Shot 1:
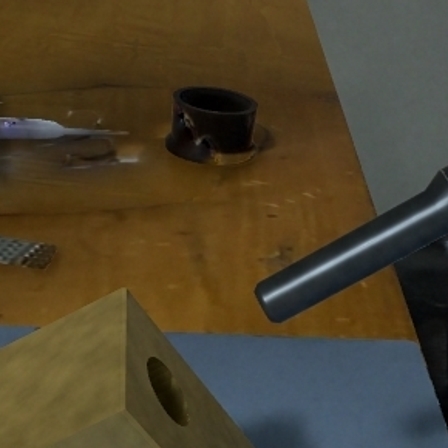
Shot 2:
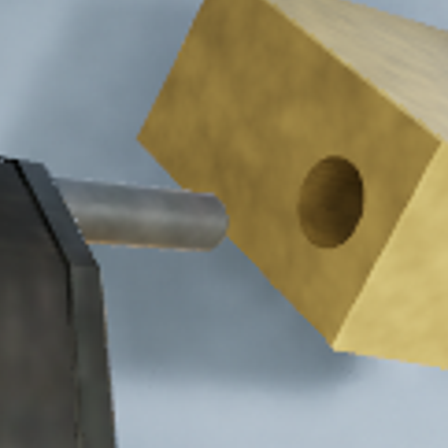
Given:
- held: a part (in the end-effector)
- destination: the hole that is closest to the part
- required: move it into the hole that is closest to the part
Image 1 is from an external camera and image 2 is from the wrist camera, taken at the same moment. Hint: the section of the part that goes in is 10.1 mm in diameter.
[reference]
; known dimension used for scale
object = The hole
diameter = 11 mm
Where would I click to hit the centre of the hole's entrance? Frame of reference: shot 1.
[168, 391]
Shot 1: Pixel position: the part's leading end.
[262, 306]
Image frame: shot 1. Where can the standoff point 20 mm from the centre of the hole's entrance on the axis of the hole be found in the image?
[293, 330]
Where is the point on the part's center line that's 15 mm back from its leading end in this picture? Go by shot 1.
[355, 255]
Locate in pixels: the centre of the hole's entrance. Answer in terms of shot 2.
[330, 202]
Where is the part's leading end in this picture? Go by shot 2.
[214, 222]
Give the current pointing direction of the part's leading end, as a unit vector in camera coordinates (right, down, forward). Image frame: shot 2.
[0.90, 0.14, 0.41]
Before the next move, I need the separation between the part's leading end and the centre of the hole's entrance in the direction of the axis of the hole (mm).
17.2
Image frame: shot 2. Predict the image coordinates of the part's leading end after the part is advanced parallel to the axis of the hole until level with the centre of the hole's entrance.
[328, 246]
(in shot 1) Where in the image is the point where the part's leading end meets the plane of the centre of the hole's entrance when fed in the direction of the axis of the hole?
[156, 359]
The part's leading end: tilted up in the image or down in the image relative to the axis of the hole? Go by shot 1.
down
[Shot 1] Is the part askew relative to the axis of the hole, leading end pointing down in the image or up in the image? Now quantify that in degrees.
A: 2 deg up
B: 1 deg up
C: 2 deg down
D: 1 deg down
C
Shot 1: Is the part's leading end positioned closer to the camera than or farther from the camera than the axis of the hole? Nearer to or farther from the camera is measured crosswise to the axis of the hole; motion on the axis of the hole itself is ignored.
farther
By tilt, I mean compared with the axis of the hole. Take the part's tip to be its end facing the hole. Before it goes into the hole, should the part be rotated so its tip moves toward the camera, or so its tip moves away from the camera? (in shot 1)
It should be rotated so its tip moves away from the camera.
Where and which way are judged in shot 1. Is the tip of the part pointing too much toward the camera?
Yes
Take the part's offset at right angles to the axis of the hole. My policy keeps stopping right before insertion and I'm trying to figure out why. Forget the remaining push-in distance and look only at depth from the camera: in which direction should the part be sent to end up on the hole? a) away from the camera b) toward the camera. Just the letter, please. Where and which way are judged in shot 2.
a
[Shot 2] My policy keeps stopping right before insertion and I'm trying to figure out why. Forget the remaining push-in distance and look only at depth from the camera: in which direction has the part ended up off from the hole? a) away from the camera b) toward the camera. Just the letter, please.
b
